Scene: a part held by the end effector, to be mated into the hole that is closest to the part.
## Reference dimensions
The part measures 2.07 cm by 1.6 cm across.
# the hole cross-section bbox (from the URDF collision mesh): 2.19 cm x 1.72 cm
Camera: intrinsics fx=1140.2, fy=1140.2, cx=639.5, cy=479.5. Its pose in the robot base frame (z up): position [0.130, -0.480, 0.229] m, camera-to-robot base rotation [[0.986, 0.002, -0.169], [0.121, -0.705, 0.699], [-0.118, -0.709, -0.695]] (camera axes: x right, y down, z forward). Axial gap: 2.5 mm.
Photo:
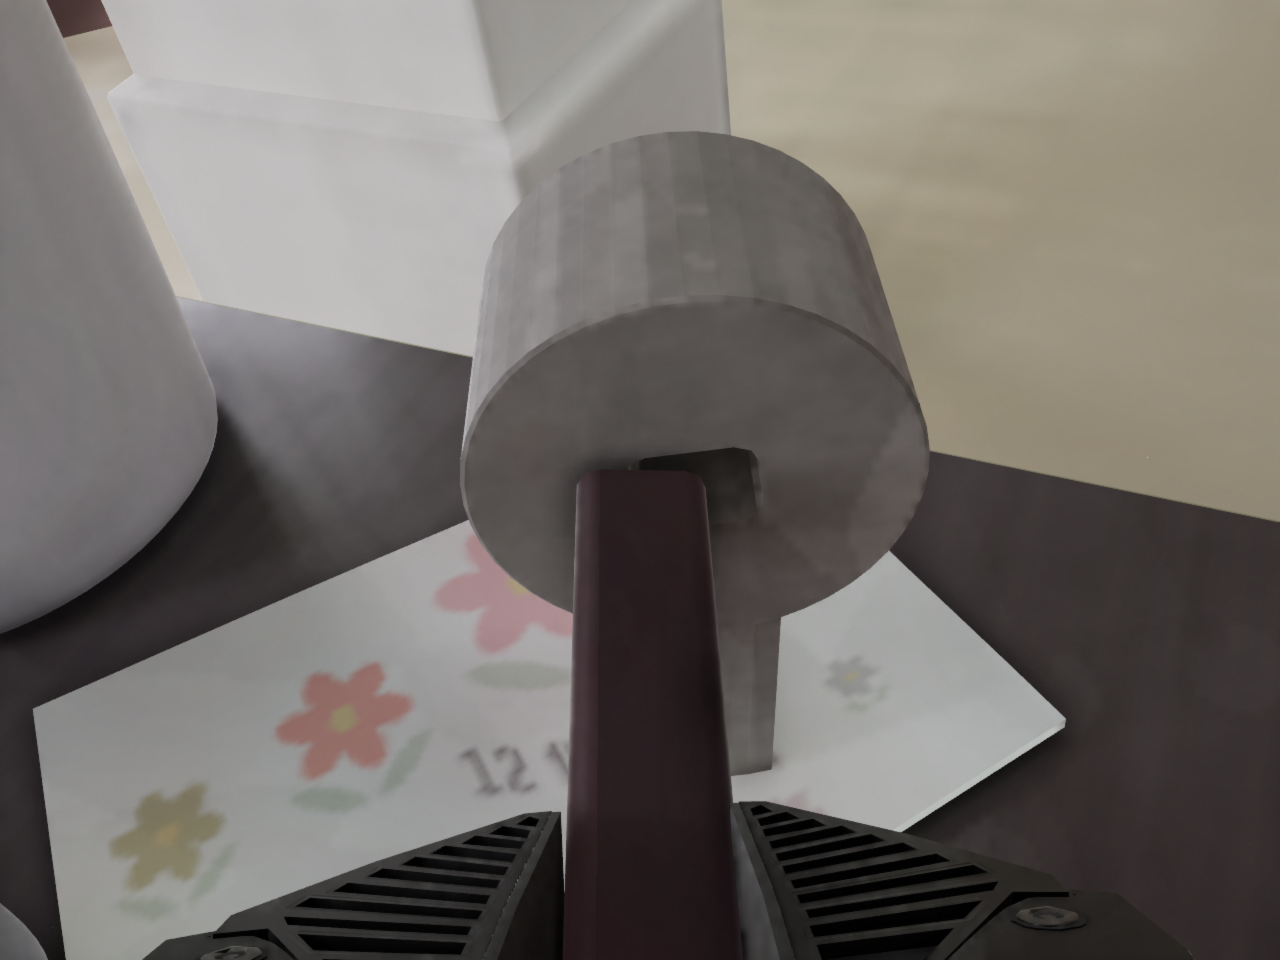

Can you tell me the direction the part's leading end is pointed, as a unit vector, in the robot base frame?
[-0.14, 0.99, -0.01]

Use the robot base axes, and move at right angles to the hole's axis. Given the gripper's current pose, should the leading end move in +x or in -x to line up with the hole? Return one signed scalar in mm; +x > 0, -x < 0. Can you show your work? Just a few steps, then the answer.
Move right ≈ 9.1 mm, along [0.99, 0.15, -0.05]
Move away from the camera ≈ -0.1 mm, along [-0.05, -0.01, -1.00]
x: 9.1 × 0.99 + -0.1 × -0.05 = 9.0 mm
Answer: 9.0

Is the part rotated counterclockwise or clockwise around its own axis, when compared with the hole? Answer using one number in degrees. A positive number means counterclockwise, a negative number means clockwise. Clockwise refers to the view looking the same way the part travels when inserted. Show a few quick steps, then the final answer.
Across its leading end, its midline runs from (576, 504) to (703, 507)
Matched to the hole, that would run from (577, 512) to (703, 498)
So it's rolled about 11° clockwise
Answer: -11

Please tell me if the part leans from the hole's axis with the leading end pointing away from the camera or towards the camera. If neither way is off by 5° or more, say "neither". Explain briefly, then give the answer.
Leading end at (639, 505)
50 mm back along its center line: (647, 774)
If it were straight, that would be at (651, 776)
The difference has a component of 2.4 px towards the camera
At about 4.08 px/mm, that's 2.4 / 4.08 = 0.6 mm
Its rear end leans asin(0.6 / 50) = 1° that way, so its leading end points away from the camera
Answer: neither

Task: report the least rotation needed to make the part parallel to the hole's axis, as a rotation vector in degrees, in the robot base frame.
[1, 0, 1]

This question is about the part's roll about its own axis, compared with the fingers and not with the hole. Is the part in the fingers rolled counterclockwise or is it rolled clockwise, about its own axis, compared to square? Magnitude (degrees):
5° clockwise
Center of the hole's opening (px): (694, 490)
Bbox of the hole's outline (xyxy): [625, 447, 763, 531]
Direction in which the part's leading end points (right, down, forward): [-0.02, -0.69, 0.72]
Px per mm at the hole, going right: 6.1
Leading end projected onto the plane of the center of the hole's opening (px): (639, 494)
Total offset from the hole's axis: 9.1 mm
